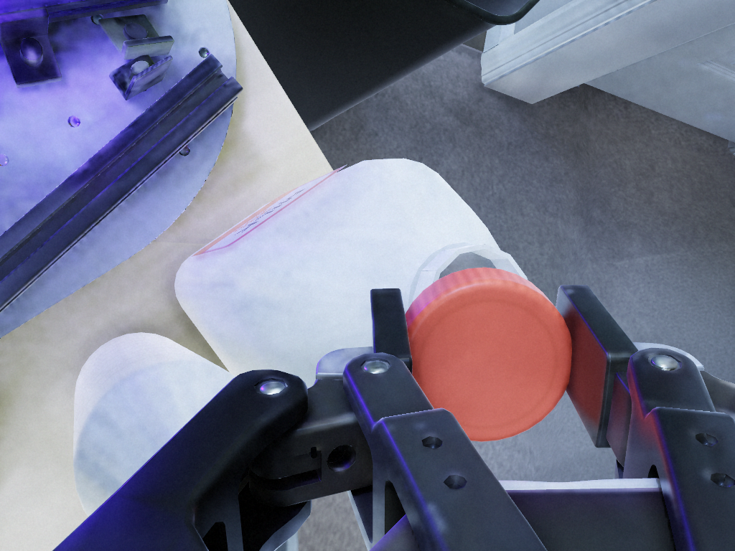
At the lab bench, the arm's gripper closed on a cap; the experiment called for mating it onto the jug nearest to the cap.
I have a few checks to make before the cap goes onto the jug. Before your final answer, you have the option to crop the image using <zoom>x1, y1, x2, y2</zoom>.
<zoom>300, 120, 640, 460</zoom>
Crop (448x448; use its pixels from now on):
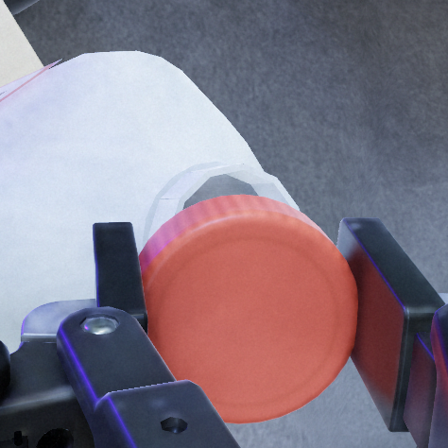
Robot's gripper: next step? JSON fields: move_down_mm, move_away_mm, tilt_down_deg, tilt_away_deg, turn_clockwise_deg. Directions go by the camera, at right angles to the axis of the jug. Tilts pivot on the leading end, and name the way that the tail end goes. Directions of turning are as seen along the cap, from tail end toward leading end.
{"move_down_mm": -10.5, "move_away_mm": 13.7, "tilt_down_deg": -19, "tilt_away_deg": 21, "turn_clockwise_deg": 0}
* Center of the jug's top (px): (238,243)
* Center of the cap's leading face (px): (234,296)
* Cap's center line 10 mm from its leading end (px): (243,317)
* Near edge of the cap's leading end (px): (129,274)
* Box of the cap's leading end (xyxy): [127, 193, 341, 392]
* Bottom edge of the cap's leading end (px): (219,393)
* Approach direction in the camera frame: [-0.39, 0.01, 0.92]
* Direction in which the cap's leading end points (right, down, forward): [-0.01, -0.27, 0.96]
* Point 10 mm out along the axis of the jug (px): (265,244)
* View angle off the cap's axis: 24 deg
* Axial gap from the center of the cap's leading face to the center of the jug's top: 21.4 mm
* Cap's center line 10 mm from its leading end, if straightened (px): (265,300)
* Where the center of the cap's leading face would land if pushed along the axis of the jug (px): (178,287)
